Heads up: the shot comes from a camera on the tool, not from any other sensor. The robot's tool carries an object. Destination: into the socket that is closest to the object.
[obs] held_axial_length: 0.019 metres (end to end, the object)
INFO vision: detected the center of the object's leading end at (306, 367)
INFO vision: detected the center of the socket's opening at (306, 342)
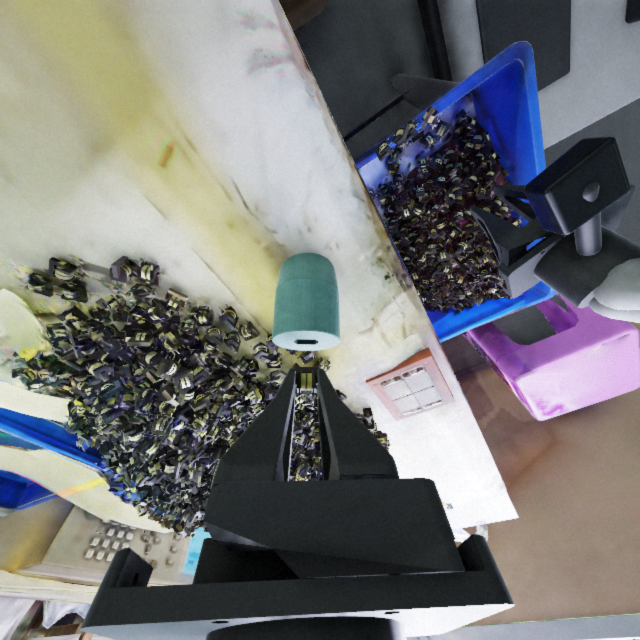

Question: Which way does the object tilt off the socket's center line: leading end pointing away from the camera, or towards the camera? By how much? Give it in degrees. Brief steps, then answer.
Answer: If it were straight, the object would be seen about 78° from end-on
It's seen about 70° from end-on
Its rear end leans 78 - 70 = 8° towards the camera, so its leading end points away from the camera
Answer: away, 8°
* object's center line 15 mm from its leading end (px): (306, 391)
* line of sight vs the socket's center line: 73°
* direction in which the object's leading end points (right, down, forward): [-0.01, -0.86, 0.50]
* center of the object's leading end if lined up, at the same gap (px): (305, 368)
